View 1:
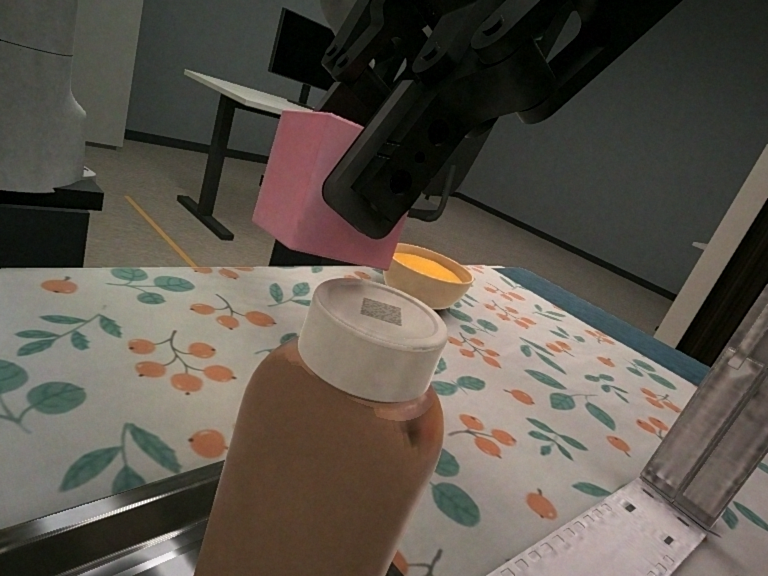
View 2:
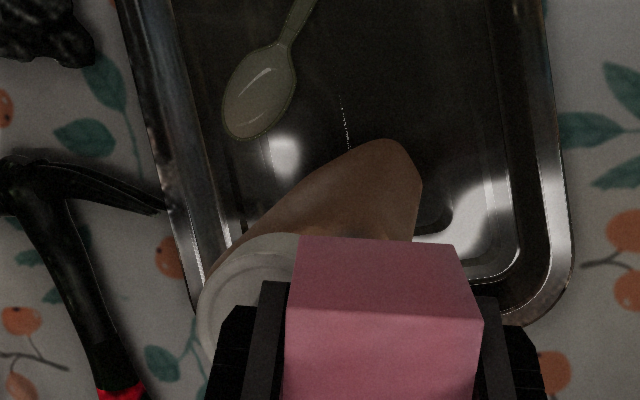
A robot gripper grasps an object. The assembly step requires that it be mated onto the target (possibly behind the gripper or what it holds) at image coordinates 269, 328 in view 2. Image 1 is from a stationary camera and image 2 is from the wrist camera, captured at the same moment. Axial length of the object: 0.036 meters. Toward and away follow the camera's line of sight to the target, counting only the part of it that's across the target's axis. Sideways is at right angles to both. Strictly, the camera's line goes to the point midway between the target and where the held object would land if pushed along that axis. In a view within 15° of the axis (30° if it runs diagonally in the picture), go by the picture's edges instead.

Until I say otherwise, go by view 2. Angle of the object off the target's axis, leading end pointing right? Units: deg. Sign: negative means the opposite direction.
-10
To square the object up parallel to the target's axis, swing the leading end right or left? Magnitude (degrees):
10° right
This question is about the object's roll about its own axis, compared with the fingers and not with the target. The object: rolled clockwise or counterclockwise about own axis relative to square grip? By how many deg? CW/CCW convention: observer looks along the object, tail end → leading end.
1° counterclockwise
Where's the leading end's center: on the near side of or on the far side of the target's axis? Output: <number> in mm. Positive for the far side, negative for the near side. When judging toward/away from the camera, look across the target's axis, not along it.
-21.2
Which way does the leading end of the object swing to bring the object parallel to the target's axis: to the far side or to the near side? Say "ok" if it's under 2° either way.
ok
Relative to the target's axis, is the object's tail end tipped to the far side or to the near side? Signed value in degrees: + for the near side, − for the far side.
-1
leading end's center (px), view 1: [317, 245]
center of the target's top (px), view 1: [383, 307]
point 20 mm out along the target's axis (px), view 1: [406, 244]
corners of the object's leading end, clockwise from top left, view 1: [250, 221], [338, 243], [389, 272], [288, 249]
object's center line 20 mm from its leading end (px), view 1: [336, 183]
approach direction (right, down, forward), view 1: [-0.32, 0.88, 0.34]
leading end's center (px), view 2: [371, 303]
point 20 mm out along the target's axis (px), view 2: [247, 365]
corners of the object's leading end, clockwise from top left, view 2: [299, 233], [454, 242], [439, 368], [294, 360]
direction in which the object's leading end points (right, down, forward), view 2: [0.04, -0.32, 0.95]
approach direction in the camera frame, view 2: [0.19, -0.23, 0.96]
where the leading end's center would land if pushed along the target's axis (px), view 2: [374, 293]
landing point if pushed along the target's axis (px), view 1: [311, 264]
